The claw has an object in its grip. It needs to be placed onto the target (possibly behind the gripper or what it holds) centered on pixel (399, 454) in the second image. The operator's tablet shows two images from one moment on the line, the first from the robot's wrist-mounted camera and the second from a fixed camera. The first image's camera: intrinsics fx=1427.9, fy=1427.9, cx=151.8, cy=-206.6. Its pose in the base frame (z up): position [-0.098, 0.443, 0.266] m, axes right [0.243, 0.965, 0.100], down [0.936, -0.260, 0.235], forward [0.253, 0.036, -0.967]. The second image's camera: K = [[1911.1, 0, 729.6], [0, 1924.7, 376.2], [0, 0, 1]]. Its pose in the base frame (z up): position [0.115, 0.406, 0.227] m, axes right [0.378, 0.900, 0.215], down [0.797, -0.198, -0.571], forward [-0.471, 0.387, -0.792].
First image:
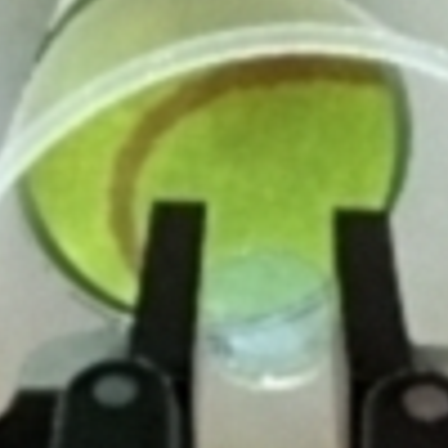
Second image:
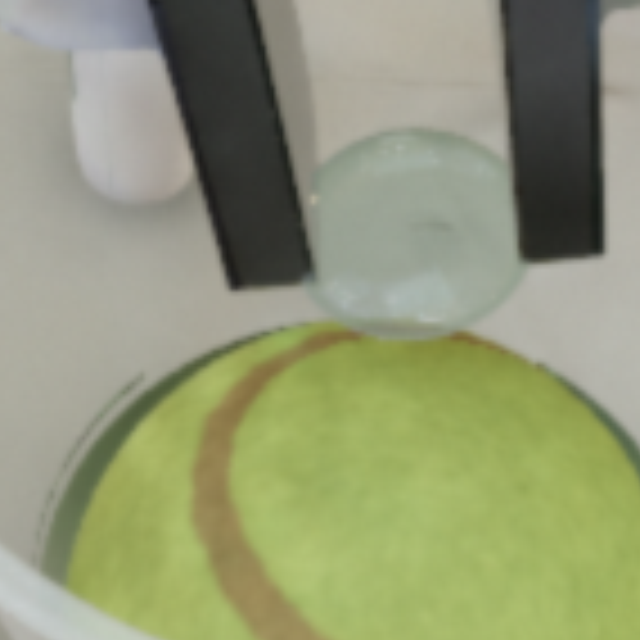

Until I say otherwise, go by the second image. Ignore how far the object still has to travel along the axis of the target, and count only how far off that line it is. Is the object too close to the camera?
No.
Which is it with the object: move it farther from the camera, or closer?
Move it closer to the camera, 3.4 mm.
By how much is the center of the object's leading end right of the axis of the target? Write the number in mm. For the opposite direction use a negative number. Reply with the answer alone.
-1.0
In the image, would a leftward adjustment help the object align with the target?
No
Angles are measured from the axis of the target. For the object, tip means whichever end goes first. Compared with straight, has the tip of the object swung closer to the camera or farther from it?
farther
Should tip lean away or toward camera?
toward
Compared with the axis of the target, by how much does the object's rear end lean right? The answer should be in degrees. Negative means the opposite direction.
-10
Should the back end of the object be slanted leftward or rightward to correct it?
It should be slanted rightward.
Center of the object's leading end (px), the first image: [265, 304]
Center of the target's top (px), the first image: [237, 224]
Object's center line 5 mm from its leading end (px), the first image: [265, 327]
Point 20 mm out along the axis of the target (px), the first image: [259, 299]
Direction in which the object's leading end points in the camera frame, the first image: [0.08, -0.26, 0.96]
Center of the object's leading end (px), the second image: [416, 253]
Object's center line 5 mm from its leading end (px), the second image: [410, 217]
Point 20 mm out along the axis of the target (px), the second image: [416, 331]
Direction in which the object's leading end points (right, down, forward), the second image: [-0.05, 0.54, 0.84]
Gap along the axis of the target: 26.5 mm
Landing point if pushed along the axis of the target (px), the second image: [393, 424]
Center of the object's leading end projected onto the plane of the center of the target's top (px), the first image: [235, 203]
